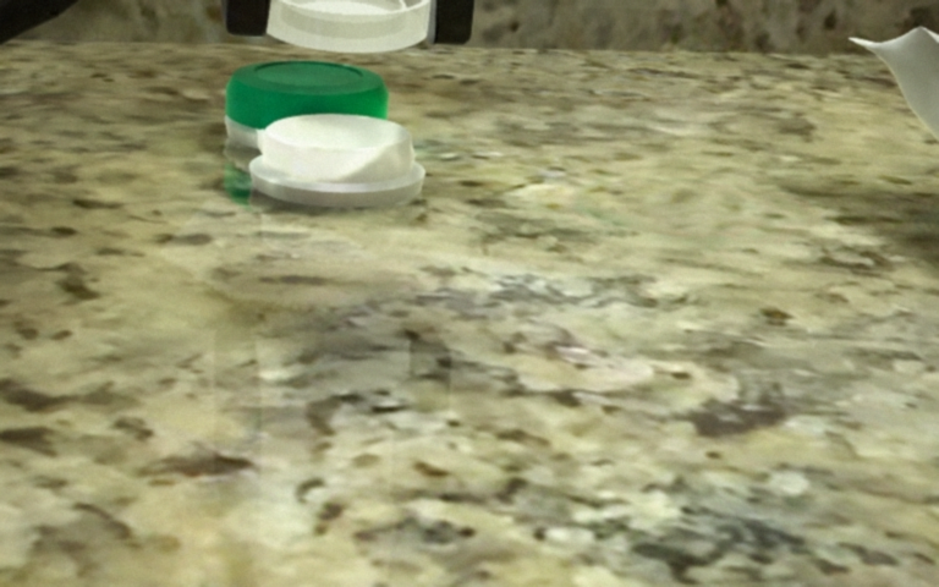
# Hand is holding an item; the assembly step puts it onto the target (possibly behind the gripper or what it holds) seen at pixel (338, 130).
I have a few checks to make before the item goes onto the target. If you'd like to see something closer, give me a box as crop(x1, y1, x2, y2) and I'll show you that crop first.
crop(170, 0, 490, 320)
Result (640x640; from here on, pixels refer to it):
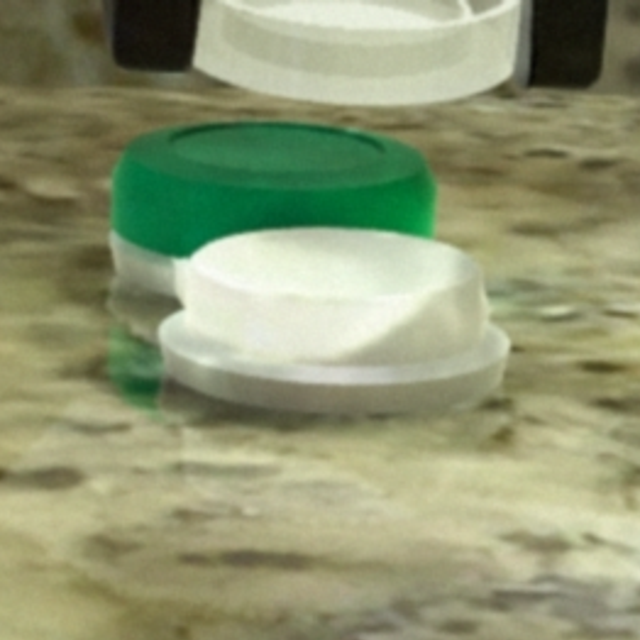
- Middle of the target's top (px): (336, 260)
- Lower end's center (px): (346, 49)
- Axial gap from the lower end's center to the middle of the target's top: 19.3 mm
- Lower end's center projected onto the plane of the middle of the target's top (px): (338, 256)

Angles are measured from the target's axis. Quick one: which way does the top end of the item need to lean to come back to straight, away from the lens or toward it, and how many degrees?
Away from the lens, 6°

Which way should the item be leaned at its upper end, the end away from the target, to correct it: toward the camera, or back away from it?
Back away from it

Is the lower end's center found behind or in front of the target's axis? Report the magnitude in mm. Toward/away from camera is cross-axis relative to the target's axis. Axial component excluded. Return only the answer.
Behind, 1.7 mm

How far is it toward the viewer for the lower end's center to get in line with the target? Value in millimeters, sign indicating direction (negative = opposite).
1.7
